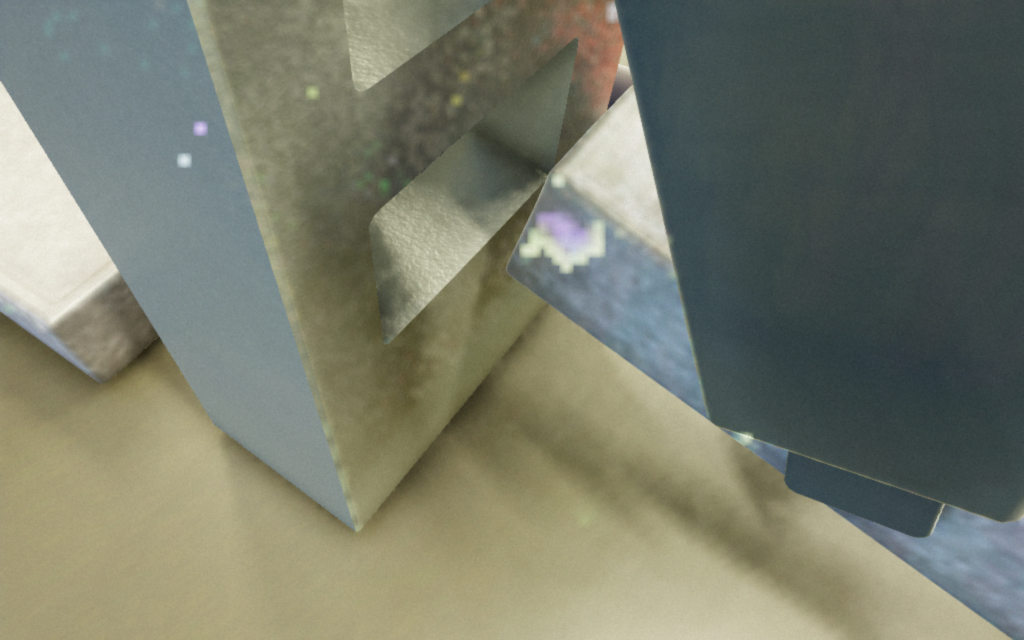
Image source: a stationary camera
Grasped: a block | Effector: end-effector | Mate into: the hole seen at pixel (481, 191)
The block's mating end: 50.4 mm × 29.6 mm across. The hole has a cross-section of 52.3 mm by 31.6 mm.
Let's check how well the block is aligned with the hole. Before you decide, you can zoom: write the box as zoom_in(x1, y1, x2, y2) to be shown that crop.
zoom_in(170, 0, 740, 570)
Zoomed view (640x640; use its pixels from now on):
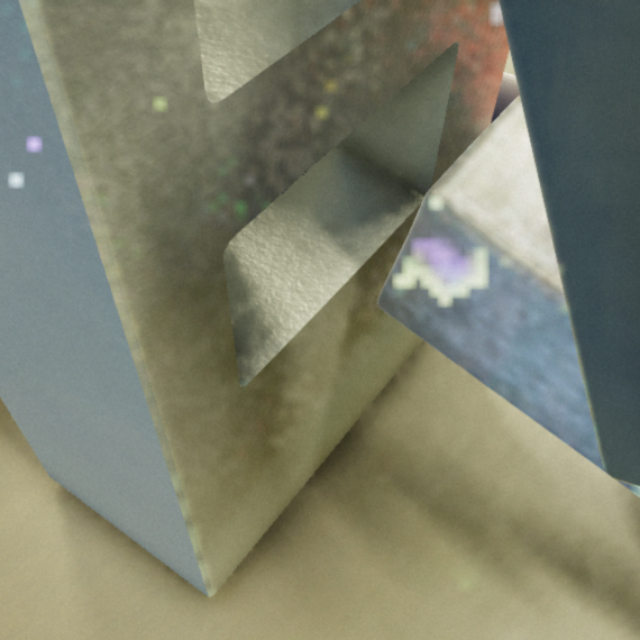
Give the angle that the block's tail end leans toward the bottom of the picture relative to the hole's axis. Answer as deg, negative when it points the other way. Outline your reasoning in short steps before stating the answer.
Leading end at [469, 171]
10 mm back along its center line: [517, 204]
If it were straight, that would be at [520, 197]
The difference has a component of 6.6 px toward the bottom of the picture
At about 6.13 px/mm, that's 6.6 / 6.13 = 1.1 mm
Its tail end leans asin(1.1 / 10) = 6° that way, so its leading end points toward the top of the picture
=> +6
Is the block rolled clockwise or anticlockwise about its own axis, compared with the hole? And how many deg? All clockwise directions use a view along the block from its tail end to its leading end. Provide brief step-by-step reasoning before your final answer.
Across its leading end, its midline runs from [443, 225] to [501, 105]
Matched to the hole, that would run from [444, 224] to [499, 106]
So it's rolled about 2° clockwise
=> Clockwise, 2°
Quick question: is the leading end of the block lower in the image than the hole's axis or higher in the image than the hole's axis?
Higher
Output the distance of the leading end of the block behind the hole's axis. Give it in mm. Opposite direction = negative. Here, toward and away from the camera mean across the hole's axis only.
+25.9
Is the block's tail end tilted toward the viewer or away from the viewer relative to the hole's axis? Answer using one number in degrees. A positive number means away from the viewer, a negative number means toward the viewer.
+7
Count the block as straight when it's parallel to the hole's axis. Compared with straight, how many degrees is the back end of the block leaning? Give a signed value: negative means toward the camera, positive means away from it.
+7°
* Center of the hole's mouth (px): [350, 214]
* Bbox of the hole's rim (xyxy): [221, 35, 461, 394]
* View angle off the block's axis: 81°
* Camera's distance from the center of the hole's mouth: 11.4 cm
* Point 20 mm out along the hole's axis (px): [468, 281]
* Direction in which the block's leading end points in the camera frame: [-0.80, -0.59, 0.11]
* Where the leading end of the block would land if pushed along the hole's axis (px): [442, 157]
